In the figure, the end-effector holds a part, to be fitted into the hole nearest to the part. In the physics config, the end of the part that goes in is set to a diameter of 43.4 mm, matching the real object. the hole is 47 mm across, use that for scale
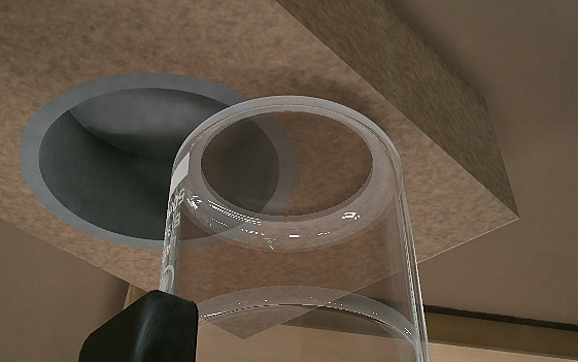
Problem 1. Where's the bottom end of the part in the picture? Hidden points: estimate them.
(286, 164)
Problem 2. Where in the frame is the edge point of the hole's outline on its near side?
(153, 87)
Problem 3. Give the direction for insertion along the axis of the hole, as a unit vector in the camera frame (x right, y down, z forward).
[-0.01, -0.76, 0.65]
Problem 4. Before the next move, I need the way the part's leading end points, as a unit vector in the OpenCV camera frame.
[0.02, -0.75, 0.66]
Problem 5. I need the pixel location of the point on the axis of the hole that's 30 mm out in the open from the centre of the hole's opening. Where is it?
(148, 309)
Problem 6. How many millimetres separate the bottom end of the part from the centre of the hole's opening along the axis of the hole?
0.8 mm
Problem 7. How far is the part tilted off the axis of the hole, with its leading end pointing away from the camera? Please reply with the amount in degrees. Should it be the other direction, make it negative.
+1
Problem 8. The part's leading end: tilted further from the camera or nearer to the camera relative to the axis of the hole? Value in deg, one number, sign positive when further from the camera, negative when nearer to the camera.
+1
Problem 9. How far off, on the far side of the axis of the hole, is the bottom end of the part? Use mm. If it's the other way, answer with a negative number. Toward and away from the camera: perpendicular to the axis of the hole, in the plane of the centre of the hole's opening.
-4.2
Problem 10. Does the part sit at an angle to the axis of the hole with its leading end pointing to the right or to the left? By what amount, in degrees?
2° right
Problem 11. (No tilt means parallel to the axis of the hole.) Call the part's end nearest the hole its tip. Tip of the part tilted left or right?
Right
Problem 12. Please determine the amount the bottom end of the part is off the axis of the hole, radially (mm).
24.9
